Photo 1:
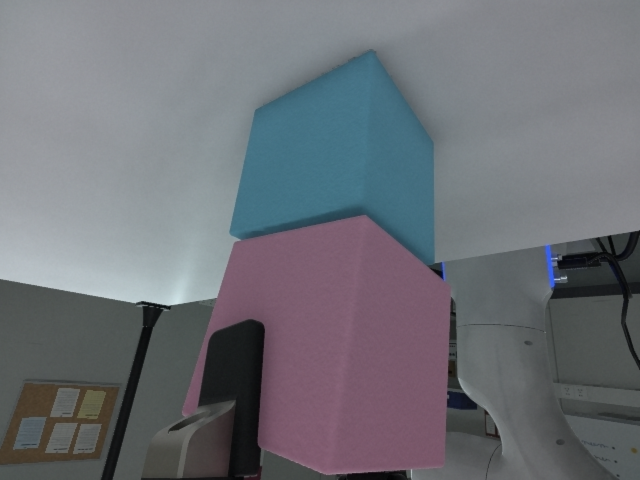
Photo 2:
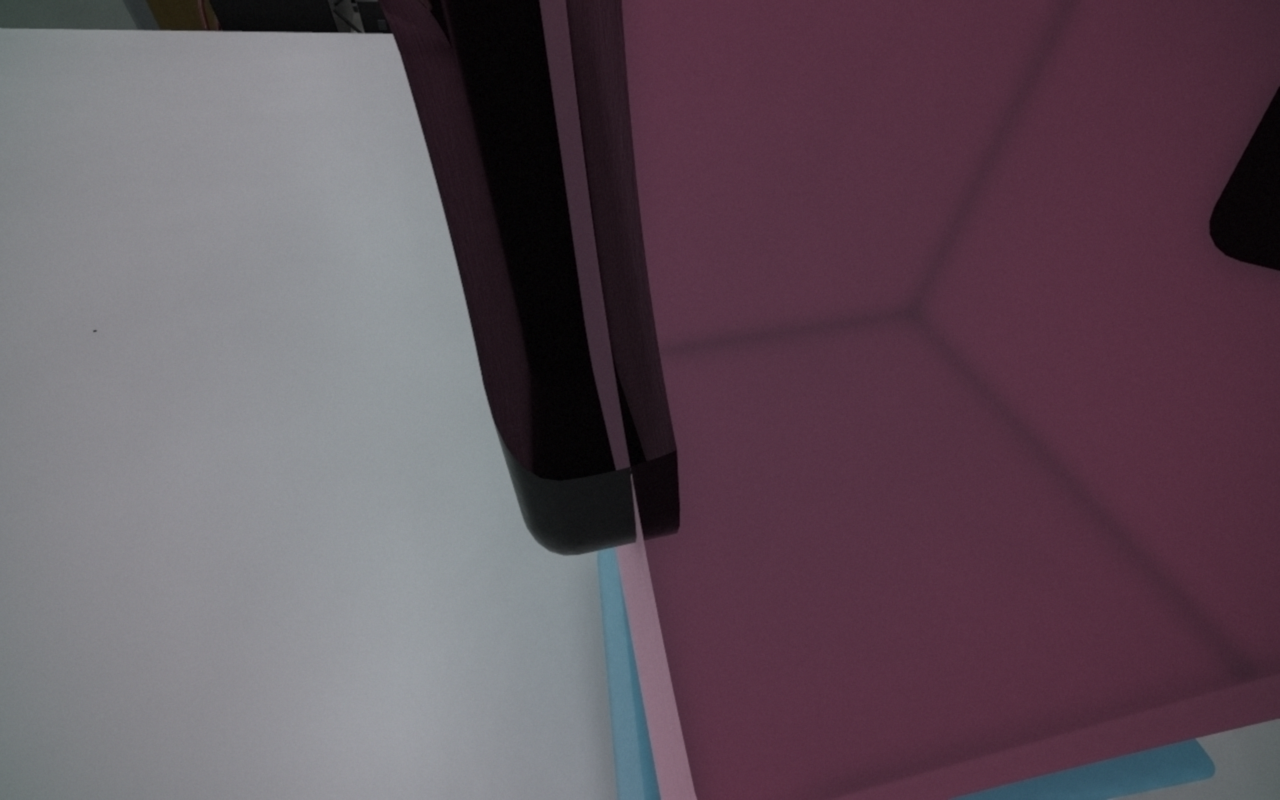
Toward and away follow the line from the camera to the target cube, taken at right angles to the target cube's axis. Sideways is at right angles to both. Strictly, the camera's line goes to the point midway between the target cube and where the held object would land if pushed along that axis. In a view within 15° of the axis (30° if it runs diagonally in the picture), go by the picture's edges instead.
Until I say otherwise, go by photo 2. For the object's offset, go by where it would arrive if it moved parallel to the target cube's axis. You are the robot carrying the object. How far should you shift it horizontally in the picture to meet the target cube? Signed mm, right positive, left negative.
+4.0 mm

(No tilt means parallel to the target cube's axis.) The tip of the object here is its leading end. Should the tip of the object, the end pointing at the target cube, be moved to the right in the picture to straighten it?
No

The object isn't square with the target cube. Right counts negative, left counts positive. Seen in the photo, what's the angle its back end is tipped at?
2°

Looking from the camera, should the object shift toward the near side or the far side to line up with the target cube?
Near side

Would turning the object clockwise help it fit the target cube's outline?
Yes.

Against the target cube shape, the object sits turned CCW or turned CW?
CCW

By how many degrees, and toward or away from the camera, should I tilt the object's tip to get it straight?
5 degrees, toward the camera.

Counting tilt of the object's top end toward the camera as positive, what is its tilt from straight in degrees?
5°

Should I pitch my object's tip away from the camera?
No.
